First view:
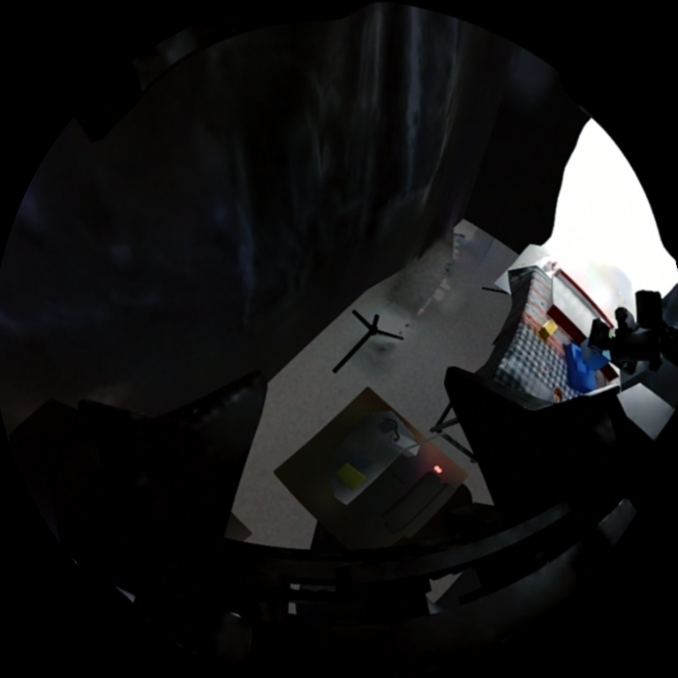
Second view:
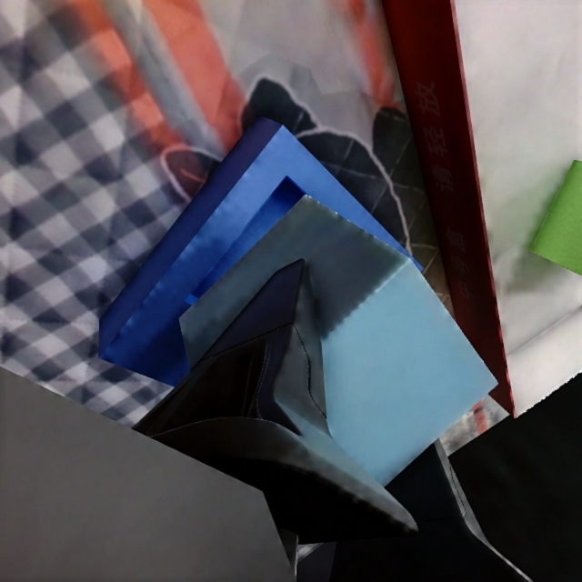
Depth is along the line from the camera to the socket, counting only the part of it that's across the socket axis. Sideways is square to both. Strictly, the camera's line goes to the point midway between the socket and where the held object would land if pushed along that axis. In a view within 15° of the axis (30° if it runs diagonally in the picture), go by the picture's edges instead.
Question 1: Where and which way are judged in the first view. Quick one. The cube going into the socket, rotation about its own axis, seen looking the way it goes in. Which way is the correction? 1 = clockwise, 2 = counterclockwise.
2

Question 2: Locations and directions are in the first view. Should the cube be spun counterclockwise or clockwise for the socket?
Counterclockwise

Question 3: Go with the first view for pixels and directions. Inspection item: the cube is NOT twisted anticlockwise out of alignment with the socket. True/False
True

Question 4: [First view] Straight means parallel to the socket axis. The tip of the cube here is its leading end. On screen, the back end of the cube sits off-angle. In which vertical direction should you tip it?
Down

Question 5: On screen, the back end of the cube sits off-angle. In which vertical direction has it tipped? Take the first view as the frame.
Up

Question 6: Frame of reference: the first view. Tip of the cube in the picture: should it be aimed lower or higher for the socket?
higher

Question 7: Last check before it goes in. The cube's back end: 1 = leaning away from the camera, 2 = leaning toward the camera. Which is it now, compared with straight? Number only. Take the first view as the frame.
2

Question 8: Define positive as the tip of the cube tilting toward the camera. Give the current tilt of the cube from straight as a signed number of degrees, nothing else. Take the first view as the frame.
-2

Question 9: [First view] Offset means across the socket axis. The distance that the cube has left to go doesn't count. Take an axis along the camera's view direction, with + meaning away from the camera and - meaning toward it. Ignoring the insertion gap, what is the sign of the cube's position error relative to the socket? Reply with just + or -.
-

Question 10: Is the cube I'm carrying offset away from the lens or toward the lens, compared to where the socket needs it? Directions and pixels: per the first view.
It's offset toward the lens.
